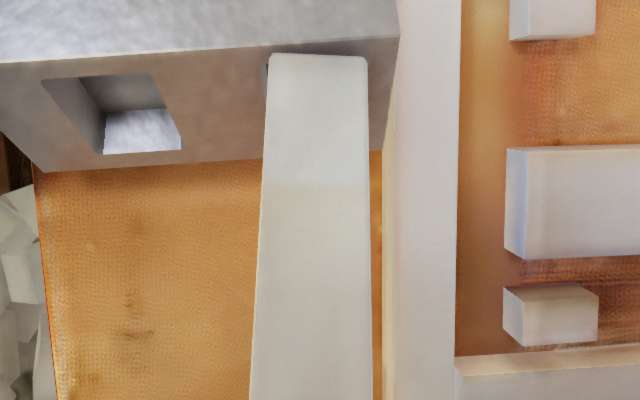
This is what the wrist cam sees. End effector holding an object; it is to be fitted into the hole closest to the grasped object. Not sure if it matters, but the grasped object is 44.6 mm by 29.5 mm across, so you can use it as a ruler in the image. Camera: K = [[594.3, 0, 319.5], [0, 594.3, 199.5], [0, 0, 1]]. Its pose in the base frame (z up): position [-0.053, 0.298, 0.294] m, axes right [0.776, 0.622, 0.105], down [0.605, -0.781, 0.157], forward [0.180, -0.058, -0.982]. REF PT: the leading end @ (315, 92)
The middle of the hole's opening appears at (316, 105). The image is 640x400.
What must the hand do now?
Swing the object's rear end 4° right, pivoting on its leading end. Twist it 5° counterclockwise, as seen from its rear end. Move the object 10.4 mm away from the camera. Then push it straight in.

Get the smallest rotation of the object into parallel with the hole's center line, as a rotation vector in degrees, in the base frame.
[-3, 1, 4]

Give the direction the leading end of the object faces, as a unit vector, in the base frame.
[-0.48, 0.71, -0.52]

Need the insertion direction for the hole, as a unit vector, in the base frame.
[-0.53, 0.65, -0.54]

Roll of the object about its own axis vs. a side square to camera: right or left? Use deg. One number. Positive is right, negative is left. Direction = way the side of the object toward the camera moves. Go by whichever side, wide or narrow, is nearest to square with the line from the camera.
+2
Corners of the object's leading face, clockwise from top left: (269, 49), (367, 54), (352, 127), (272, 123)
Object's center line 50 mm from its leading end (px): (312, 235)
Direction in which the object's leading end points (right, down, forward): [0.02, -0.93, 0.38]
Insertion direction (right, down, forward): [-0.06, -0.91, 0.40]
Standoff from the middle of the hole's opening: 1.7 mm
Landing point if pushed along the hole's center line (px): (315, 88)
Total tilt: 5°
